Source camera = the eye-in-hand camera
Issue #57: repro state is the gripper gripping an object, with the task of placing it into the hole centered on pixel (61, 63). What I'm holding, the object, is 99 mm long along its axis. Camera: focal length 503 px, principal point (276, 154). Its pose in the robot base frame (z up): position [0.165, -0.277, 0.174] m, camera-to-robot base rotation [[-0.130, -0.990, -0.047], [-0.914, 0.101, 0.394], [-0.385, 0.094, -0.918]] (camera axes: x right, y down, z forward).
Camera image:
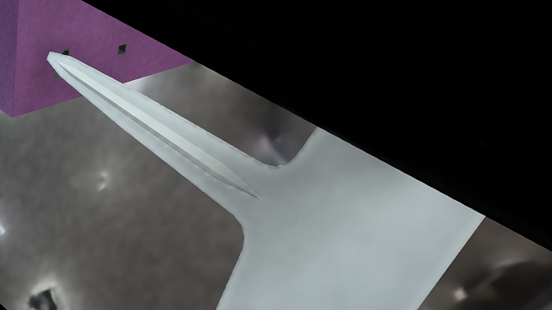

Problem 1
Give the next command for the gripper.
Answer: Tilt the object's tail end 4° towards the camera, pivoting on its leading end. Shift the object 10.9 mm away from the camera. Then guide it straight in.
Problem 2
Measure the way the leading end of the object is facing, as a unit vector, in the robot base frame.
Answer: [0.62, 0.78, 0.07]
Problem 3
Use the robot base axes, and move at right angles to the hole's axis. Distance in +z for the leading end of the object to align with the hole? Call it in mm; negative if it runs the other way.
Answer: -10.1
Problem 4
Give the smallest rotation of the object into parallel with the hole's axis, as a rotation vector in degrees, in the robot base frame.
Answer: [-3, 2, 1]
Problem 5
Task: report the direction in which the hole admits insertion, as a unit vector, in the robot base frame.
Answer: [0.61, 0.79, 0.00]
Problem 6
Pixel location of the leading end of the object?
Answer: (49, 55)
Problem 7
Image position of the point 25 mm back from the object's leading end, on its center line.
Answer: (130, 110)
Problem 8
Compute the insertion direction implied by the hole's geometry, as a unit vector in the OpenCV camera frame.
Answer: [-0.80, -0.53, 0.28]
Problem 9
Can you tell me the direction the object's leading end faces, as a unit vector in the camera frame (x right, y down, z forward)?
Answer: [-0.82, -0.53, 0.21]
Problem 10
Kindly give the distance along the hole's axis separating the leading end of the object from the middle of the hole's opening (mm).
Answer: 5.4
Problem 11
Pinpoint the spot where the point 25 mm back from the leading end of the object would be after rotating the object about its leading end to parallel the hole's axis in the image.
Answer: (126, 109)
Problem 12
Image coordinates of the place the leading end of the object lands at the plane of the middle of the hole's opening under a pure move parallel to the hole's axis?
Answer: (34, 44)
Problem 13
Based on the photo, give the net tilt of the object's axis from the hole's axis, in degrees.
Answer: 4
